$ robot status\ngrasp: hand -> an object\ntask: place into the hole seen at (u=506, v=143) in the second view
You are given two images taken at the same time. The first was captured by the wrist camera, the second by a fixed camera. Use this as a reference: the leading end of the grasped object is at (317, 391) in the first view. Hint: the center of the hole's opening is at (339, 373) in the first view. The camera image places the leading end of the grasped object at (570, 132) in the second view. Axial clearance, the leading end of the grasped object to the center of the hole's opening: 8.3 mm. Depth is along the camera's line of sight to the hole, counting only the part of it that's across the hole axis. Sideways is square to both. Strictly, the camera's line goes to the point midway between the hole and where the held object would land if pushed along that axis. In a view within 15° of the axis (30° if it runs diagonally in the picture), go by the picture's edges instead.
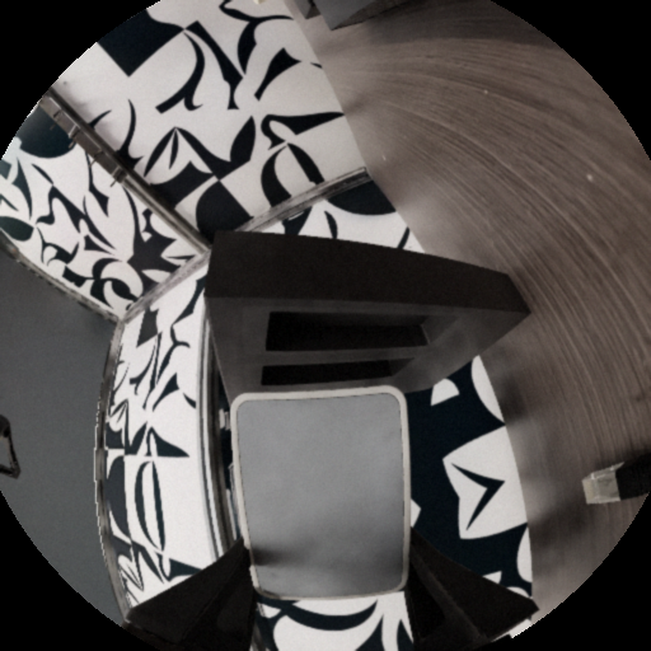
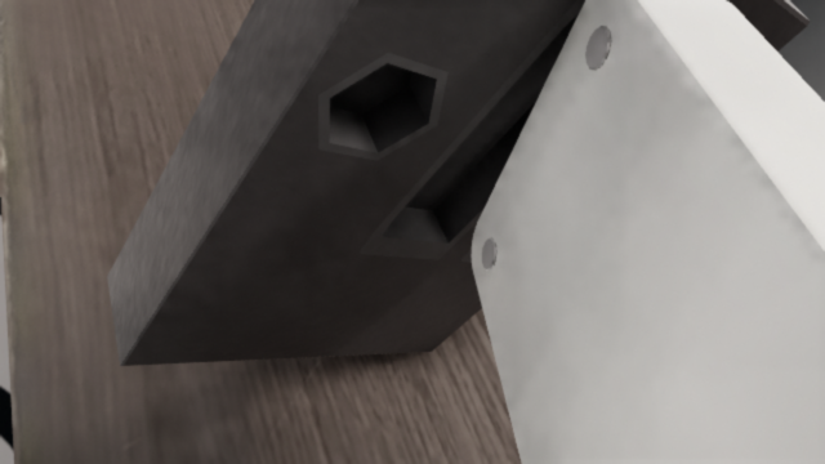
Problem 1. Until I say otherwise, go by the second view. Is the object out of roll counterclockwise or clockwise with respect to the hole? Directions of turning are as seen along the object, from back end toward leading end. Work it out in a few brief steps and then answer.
Across its leading end, its midline runs from (521, 125) to (616, 140)
Matched to the hole, that would run from (530, 112) to (606, 152)
So it's rolled about 18° counterclockwise
So: Counterclockwise

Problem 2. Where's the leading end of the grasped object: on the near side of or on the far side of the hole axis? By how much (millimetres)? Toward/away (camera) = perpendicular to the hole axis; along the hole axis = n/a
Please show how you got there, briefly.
The second view: leading end at (570, 132), hole at (506, 143)
The first view: leading end at (317, 391), hole at (339, 373)
Let g be the gap along the axis, d the offset away from the second view's camera, and s the offset to the right in the second view
s ≈ 12.1 mm
In the second view it looks 4.6 mm out along the axis: 0.84 g + 0.54 d - 0.03 s = 4.6
In the first view it looks 5.5 mm out along the axis: 0.94 g - 0.23 d - 0.26 s = 5.5
Solving: g = 8.3 mm, d = -3.7 mm
So: 3.7 mm to the near side

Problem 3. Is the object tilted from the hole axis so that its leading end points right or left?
Right

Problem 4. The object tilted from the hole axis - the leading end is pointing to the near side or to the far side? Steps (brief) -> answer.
If it were straight, the object would be seen about 59° from end-on
It's seen about 43° from end-on
Its back end leans 59 - 43 = 16° to the near side, so its leading end points to the far side
So: Far side
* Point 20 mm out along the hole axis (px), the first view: (348, 415)
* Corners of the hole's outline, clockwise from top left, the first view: (262, 365), (415, 357), (392, 376), (260, 386)
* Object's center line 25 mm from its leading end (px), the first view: (321, 449)
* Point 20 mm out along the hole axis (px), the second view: (548, 216)
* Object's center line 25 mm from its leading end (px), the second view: (611, 221)
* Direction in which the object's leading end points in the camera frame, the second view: [-0.13, -0.72, 0.68]
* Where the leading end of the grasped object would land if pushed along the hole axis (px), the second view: (551, 104)
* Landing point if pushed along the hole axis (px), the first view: (314, 373)

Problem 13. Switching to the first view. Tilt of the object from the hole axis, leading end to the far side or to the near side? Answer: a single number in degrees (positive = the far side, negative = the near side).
-15

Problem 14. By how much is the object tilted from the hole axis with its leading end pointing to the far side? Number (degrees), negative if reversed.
-15
